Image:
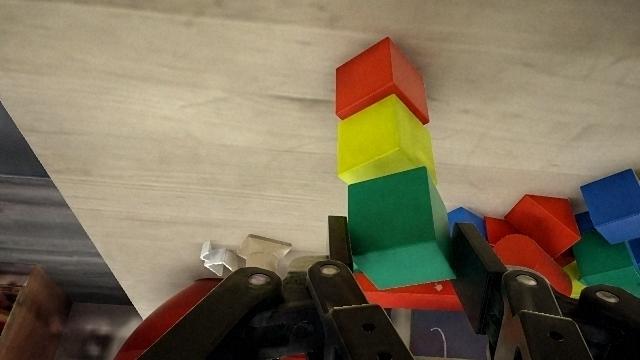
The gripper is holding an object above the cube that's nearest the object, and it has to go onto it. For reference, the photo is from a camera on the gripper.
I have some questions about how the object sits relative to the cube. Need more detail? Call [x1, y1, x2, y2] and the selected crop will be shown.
[250, 90, 520, 360]
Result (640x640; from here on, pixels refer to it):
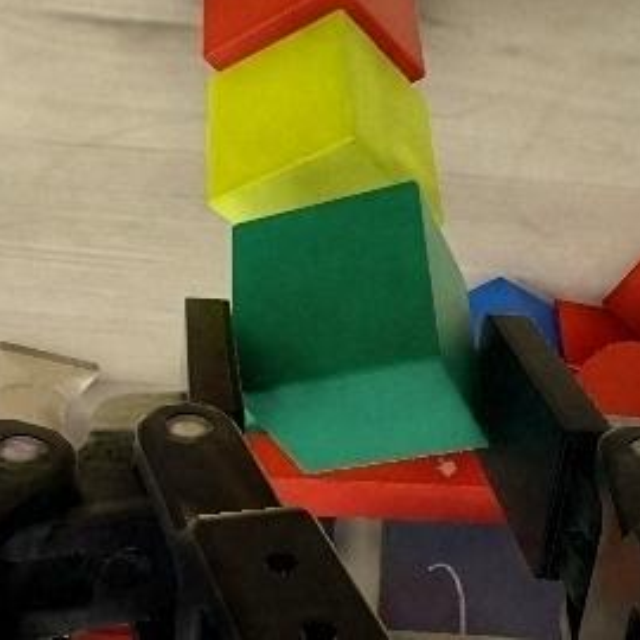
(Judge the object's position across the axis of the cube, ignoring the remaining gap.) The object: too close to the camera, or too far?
Too close
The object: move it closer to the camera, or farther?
Farther
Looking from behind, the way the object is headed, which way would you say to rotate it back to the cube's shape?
Counterclockwise.
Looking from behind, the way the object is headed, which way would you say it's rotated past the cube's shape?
Clockwise.
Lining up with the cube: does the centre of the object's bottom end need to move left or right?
left
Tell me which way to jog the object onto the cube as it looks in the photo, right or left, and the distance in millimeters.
Left, 3 millimeters
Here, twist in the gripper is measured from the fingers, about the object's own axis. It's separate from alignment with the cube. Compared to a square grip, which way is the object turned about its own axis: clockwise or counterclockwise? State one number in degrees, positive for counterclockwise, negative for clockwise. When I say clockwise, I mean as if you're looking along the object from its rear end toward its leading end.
28
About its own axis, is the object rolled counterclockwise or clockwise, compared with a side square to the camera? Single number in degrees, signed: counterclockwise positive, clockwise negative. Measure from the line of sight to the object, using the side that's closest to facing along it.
16
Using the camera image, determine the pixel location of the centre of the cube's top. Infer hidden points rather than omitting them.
(327, 216)
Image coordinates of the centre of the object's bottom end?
(351, 251)
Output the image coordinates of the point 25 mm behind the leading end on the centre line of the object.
(363, 396)
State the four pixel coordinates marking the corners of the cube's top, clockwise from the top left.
(204, 205), (353, 138), (447, 228), (305, 282)
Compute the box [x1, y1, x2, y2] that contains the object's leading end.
[229, 176, 466, 314]
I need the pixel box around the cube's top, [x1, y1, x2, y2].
[204, 138, 447, 282]
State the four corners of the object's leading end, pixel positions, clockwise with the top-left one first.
(229, 222), (416, 176), (466, 279), (297, 314)
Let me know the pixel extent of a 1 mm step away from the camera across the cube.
3.4
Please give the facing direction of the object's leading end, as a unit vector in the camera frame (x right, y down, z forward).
[0.03, -0.81, 0.59]
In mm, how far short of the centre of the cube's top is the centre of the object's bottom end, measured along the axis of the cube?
11 mm
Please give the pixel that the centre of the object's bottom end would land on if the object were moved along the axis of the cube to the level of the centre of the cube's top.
(346, 193)
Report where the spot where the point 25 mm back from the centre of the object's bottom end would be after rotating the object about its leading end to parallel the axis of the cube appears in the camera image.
(363, 396)
